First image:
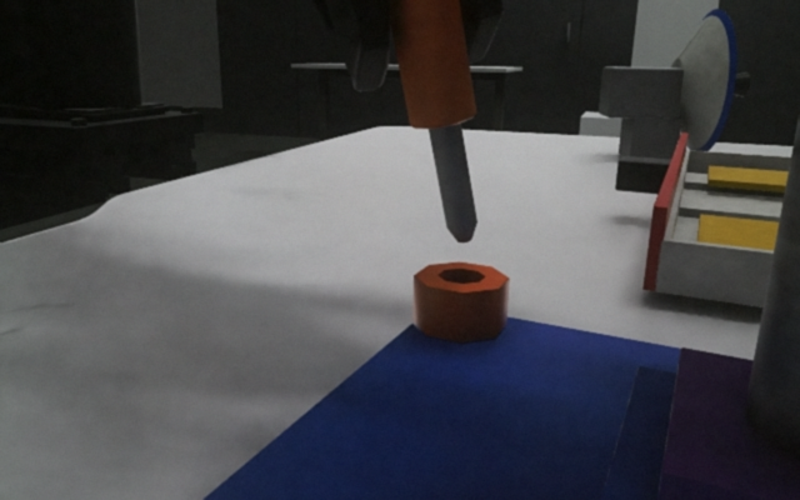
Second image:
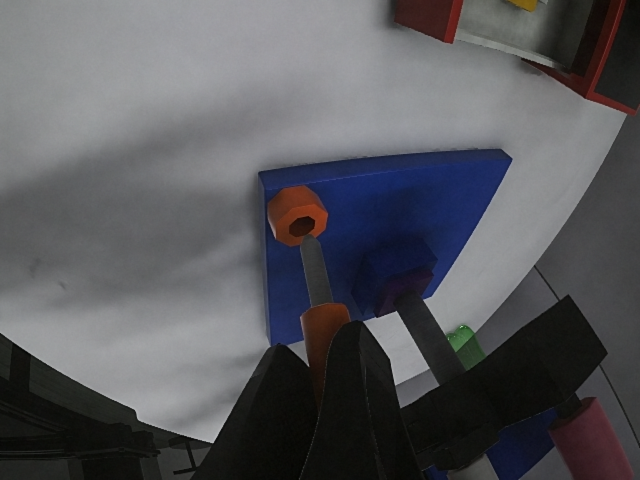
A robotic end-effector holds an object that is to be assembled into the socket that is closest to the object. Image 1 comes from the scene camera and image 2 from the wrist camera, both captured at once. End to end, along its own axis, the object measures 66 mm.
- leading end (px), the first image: (464, 240)
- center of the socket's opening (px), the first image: (461, 275)
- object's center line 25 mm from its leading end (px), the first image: (445, 133)
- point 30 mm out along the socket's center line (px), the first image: (467, 142)
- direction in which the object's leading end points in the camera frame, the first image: [0.20, 0.92, 0.35]
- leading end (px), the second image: (308, 236)
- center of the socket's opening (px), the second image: (302, 226)
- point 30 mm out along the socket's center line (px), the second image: (333, 292)
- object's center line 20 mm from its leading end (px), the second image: (319, 288)
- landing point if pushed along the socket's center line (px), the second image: (301, 221)
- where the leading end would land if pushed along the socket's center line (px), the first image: (463, 271)

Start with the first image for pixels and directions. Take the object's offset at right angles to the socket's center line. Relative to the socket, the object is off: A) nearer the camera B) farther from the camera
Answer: B

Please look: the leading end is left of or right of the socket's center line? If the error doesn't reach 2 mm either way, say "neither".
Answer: neither

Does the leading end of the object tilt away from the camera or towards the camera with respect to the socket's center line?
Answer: away

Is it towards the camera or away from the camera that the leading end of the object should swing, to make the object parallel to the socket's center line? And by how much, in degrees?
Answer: 6° towards

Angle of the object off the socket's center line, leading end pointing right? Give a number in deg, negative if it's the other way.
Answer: 12
